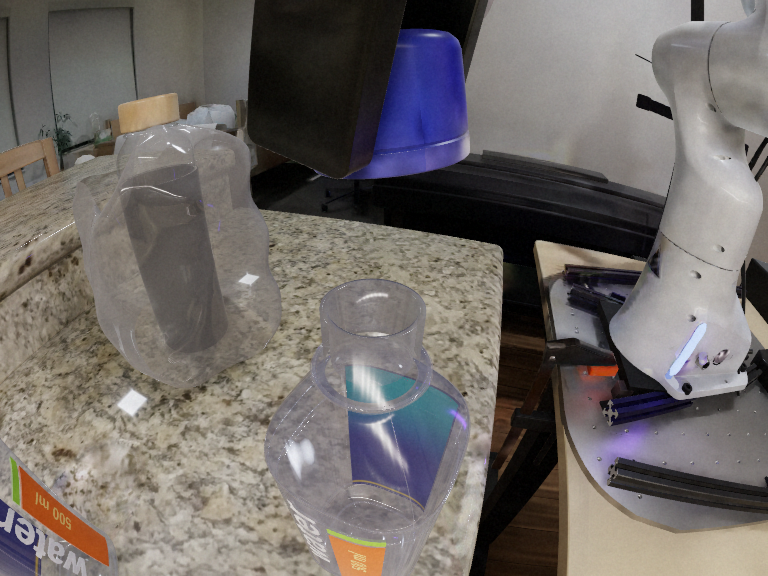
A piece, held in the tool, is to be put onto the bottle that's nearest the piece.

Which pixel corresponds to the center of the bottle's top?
(372, 306)

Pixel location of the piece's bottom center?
(391, 155)

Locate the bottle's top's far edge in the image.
(374, 278)

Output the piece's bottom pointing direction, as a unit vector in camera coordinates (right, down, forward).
[0.12, 0.81, 0.57]

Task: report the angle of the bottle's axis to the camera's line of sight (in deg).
54°

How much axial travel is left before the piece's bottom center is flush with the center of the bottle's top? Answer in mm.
35.0 mm

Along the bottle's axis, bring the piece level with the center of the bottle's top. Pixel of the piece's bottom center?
(384, 302)

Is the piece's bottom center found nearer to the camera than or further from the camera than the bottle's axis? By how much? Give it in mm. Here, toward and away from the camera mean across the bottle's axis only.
further, 1.9 mm

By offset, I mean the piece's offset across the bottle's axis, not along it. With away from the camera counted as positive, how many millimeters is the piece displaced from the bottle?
1.9 mm

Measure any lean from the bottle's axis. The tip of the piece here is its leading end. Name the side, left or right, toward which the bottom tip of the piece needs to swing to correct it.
left

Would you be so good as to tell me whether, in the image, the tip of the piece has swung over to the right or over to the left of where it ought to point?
It has swung 9° over to the right.

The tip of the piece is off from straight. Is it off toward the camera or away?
away

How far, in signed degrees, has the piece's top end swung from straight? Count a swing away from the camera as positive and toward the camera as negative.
-2°
